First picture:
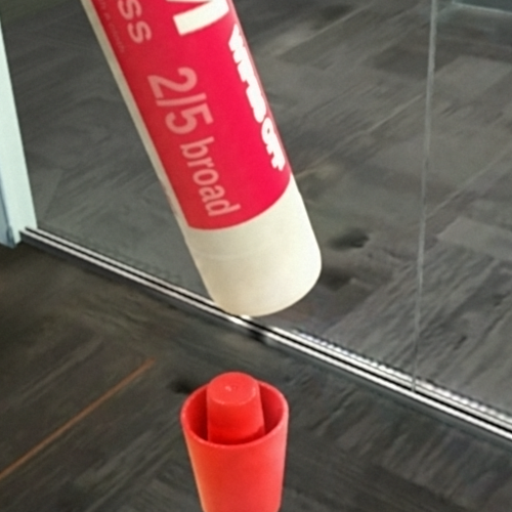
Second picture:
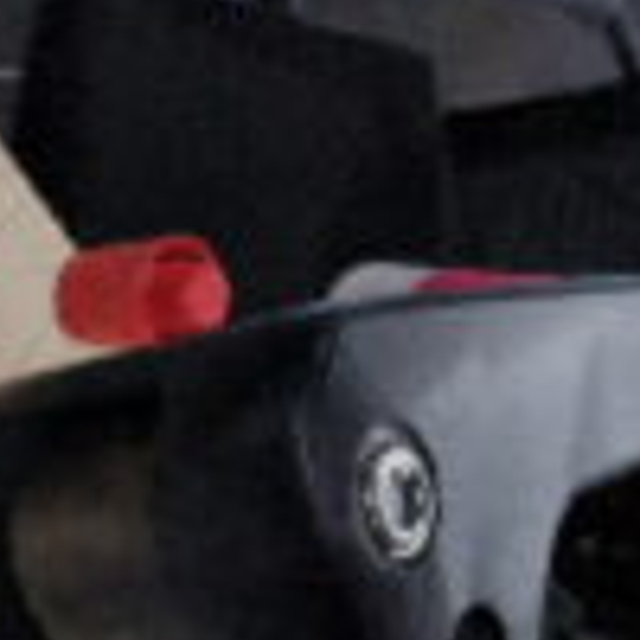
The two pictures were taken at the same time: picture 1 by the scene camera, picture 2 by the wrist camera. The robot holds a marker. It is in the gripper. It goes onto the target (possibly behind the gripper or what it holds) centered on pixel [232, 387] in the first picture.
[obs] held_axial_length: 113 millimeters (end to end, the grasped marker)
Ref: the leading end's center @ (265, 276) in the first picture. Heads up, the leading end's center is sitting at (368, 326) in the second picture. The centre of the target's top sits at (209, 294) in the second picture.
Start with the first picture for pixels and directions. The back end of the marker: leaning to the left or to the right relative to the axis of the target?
left

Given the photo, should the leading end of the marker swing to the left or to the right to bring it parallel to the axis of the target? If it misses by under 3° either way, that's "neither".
left

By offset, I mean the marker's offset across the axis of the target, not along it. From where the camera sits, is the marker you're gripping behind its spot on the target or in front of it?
In front

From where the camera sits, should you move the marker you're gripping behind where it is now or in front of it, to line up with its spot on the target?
Behind

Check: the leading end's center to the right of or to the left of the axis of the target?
right

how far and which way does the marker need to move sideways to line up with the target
6.5 mm left

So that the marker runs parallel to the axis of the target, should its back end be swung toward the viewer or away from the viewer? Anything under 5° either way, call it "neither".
away

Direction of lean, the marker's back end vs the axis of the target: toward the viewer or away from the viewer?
toward

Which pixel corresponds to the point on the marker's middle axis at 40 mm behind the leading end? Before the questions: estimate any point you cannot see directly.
(178, 54)

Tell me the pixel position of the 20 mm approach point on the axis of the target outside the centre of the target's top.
(225, 291)

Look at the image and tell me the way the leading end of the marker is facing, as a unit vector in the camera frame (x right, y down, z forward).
[0.32, 0.70, 0.63]

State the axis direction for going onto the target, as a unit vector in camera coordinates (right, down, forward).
[0.07, 0.82, 0.56]

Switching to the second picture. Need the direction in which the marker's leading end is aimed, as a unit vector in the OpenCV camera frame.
[-0.68, -0.10, 0.72]

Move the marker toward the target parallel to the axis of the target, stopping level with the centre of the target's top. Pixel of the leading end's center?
(236, 331)

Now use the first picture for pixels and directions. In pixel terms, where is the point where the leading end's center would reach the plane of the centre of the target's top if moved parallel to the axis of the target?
(271, 403)
